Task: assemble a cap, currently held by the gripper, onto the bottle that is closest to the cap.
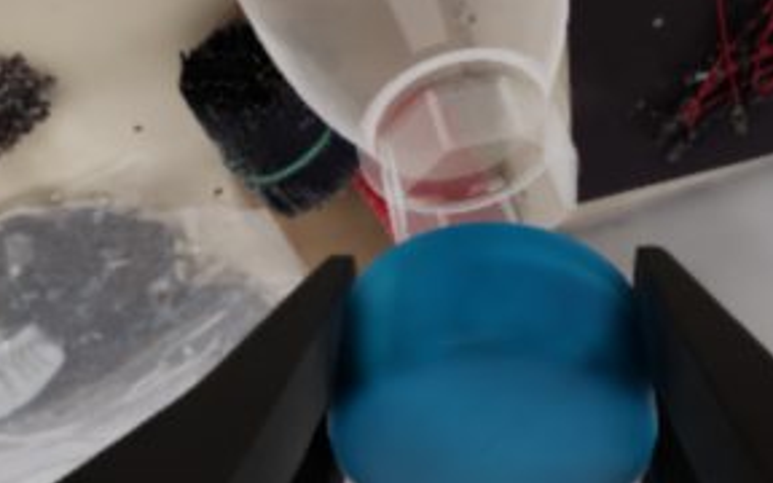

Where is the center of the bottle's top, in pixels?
(487,202)

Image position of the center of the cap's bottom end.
(491,328)

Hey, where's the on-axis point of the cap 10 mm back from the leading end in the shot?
(491,411)

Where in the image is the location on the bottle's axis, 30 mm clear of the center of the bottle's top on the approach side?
(557,410)

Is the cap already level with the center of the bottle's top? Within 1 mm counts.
no

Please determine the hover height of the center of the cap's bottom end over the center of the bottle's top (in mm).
23.4

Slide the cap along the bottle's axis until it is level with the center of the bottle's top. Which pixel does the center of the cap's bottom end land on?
(443,171)

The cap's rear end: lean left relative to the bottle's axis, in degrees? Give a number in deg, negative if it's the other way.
13

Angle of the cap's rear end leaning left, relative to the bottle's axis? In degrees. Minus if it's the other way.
13

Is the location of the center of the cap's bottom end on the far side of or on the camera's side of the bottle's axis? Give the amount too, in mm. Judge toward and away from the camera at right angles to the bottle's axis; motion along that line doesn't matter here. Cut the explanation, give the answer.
8.5 mm to the camera's side

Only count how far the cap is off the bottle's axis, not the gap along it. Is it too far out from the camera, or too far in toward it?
Too far in toward the camera, 8.5 mm.

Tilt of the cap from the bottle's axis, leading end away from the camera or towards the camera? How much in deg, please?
8 degrees away

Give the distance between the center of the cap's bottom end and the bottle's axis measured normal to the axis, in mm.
9.5
